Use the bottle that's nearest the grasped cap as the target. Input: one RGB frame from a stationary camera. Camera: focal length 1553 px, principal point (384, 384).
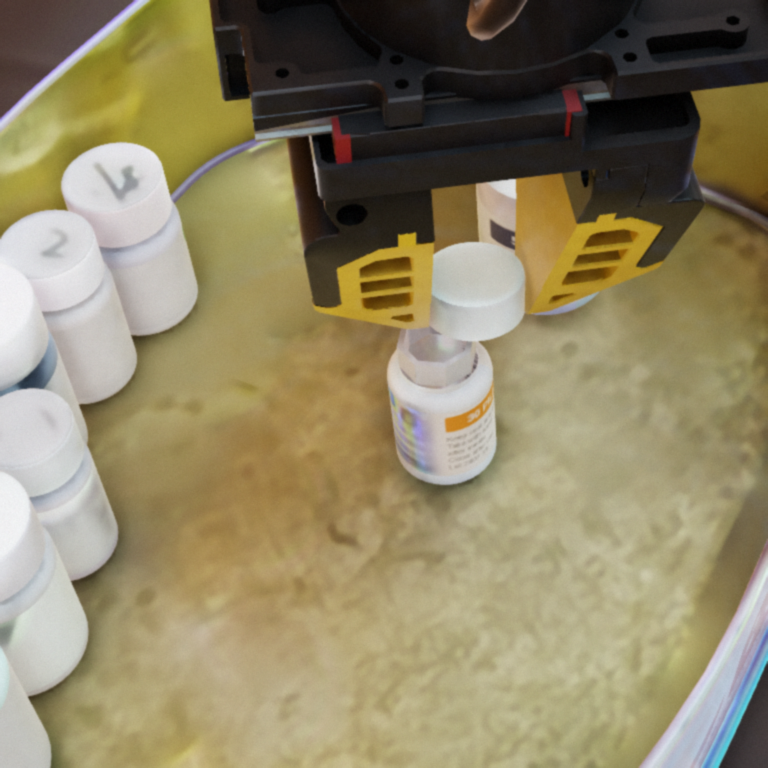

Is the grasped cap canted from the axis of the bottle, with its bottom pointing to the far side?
no

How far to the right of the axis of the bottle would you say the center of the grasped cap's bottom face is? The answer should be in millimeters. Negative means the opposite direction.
9.3

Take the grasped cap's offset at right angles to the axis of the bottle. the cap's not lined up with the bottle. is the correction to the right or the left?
to the left

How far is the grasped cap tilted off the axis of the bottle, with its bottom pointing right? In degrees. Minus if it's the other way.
-2

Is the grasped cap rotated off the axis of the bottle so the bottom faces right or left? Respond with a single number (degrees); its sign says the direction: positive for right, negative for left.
-2

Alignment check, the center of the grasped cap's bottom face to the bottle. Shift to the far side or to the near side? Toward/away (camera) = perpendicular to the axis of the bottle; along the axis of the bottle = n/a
near side

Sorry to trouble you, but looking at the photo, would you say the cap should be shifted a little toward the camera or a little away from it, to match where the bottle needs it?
toward
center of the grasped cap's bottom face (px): (473, 308)
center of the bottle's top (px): (436, 338)
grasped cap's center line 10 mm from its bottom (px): (473, 275)
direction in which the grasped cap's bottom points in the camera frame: [0.05, 0.73, 0.68]
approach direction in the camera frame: [0.09, 0.64, 0.76]
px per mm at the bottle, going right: 4.2

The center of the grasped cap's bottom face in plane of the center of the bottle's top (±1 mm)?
no
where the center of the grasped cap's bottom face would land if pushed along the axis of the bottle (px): (474, 323)
